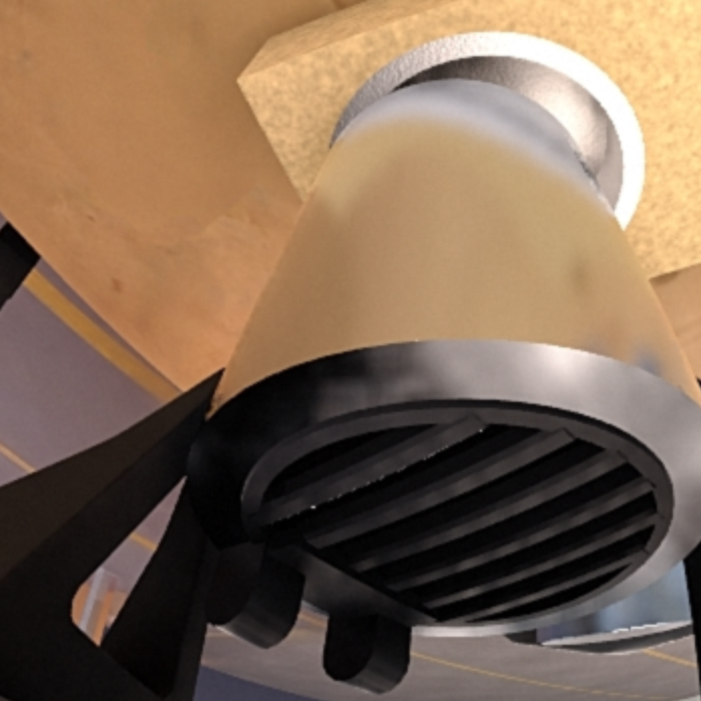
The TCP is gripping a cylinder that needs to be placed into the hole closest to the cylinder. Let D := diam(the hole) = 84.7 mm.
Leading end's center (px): x=455, y=214
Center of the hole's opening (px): x=487, y=186
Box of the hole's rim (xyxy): [348, 56, 623, 287]
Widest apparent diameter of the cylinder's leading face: 276 px
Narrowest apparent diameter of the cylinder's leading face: 244 px
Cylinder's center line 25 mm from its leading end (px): x=455, y=259
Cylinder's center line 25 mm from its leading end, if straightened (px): x=455, y=270
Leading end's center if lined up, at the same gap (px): x=489, y=200
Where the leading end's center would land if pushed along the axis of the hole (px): x=454, y=200
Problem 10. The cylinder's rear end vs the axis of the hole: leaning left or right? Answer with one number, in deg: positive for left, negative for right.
-0.5
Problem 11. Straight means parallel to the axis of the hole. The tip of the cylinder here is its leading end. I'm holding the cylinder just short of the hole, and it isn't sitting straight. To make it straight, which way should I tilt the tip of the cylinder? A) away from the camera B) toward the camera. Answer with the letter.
B
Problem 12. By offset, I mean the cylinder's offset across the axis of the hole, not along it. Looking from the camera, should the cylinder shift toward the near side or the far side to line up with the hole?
Near side
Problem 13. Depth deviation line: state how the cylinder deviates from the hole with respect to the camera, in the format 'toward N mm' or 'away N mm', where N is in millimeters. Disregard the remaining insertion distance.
away 4.6 mm
